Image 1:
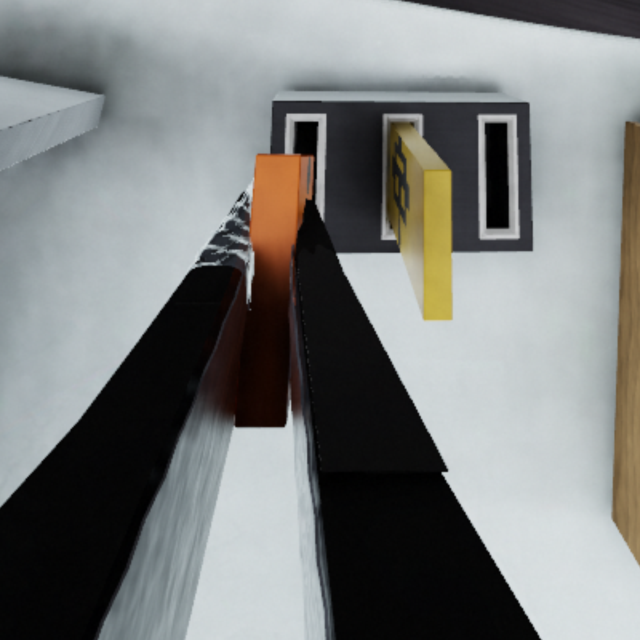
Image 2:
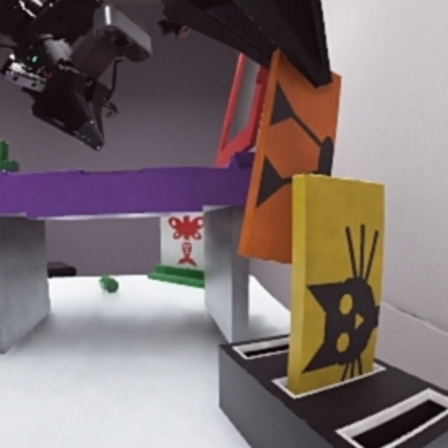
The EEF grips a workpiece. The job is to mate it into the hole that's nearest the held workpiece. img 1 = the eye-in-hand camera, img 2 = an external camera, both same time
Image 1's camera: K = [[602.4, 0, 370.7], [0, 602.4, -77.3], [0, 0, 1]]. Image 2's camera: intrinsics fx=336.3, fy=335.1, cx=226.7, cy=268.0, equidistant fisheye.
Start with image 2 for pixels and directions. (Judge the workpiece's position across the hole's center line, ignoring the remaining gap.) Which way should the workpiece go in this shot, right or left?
It should go right.
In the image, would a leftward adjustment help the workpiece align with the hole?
No
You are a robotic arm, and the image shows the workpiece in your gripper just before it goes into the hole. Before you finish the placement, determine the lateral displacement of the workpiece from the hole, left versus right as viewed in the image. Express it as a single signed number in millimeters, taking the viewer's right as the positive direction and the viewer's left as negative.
-2.8 mm
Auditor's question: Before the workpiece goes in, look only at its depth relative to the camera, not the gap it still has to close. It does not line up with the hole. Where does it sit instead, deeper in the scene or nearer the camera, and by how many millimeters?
Nearer the camera, 1.3 mm
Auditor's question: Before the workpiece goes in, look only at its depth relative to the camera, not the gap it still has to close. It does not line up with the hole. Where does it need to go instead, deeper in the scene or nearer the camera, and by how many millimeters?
Deeper in the scene, 1.3 mm
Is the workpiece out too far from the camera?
No
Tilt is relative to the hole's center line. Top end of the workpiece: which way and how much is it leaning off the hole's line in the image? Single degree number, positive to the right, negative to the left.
9°
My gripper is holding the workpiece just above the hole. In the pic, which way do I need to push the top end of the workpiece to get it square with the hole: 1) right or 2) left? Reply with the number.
2
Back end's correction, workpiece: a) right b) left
b
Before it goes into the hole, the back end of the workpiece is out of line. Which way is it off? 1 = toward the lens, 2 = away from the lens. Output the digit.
2
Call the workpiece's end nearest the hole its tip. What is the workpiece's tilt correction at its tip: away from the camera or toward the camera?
The tip needs 7° away from the camera.
